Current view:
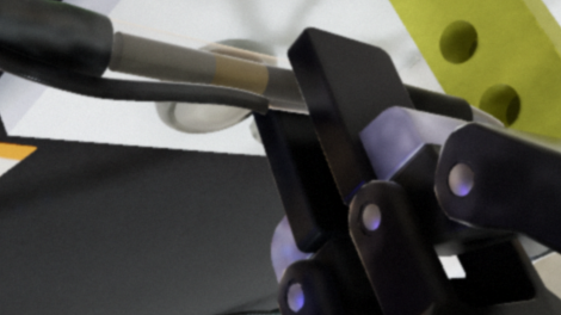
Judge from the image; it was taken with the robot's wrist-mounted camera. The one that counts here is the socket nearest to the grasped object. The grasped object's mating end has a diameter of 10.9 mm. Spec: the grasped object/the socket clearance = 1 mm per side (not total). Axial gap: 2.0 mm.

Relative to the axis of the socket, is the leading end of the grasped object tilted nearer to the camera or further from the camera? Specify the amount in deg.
Nearer, 12°
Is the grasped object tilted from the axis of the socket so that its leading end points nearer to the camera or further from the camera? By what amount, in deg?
Nearer, 12°
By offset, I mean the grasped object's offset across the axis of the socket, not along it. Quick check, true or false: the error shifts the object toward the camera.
True
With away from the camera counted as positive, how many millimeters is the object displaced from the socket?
-3 mm
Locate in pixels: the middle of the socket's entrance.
x=499, y=106
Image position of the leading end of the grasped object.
x=499, y=129
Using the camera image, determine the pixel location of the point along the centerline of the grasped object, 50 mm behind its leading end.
x=354, y=99
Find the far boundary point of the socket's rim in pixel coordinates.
x=479, y=102
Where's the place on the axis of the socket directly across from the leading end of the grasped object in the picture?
x=496, y=105
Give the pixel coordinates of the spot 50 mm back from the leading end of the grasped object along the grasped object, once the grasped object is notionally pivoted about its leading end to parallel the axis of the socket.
x=390, y=107
